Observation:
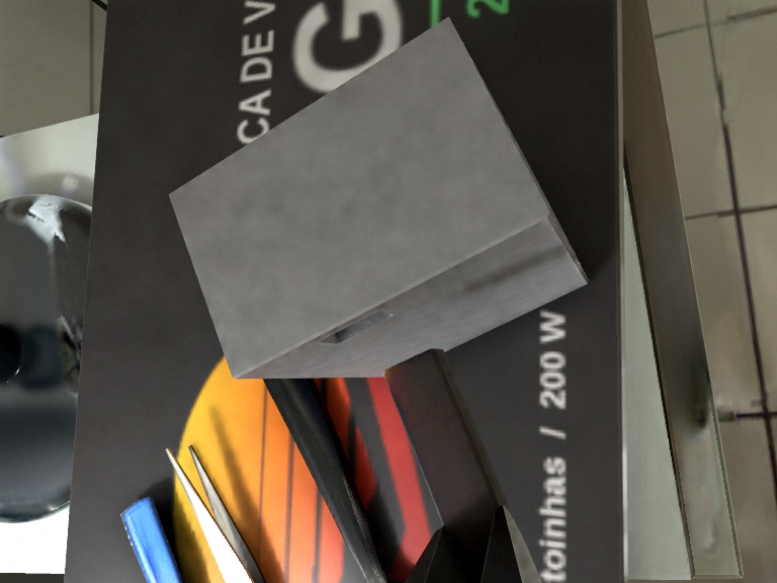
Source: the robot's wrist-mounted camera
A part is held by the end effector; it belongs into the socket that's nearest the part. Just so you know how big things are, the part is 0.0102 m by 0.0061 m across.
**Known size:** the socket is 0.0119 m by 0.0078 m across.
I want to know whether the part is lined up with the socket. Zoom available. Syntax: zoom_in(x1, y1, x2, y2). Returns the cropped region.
zoom_in(260, 213, 630, 583)
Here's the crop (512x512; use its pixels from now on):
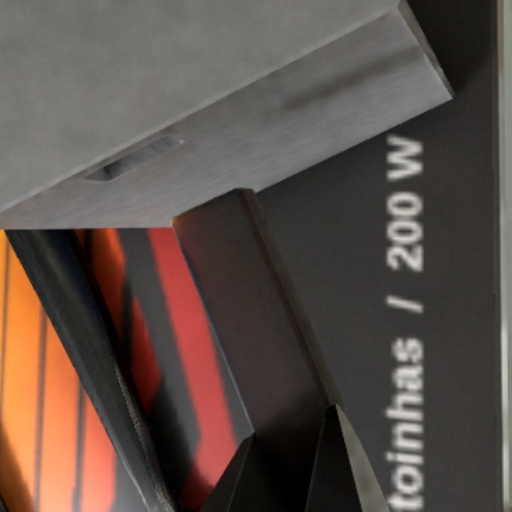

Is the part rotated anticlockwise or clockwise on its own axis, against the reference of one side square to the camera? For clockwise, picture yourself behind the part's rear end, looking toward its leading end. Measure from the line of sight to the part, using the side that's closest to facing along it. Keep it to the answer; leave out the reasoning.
anticlockwise

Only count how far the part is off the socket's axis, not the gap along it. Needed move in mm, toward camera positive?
2.5 mm

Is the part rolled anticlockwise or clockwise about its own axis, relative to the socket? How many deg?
anticlockwise, 2°

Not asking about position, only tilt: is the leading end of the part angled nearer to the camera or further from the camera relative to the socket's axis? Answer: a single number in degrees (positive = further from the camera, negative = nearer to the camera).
0

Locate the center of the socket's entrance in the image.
x=134, y=159

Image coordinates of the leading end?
x=210, y=202

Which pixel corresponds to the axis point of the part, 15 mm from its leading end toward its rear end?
x=258, y=318

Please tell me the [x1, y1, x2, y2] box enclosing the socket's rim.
[80, 136, 186, 181]

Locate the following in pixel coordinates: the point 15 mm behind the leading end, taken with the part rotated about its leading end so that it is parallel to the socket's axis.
x=259, y=317

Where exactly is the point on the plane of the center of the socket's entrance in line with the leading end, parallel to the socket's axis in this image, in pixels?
x=185, y=143

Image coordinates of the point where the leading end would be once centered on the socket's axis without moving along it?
x=159, y=220

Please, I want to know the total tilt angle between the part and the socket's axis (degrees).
1°
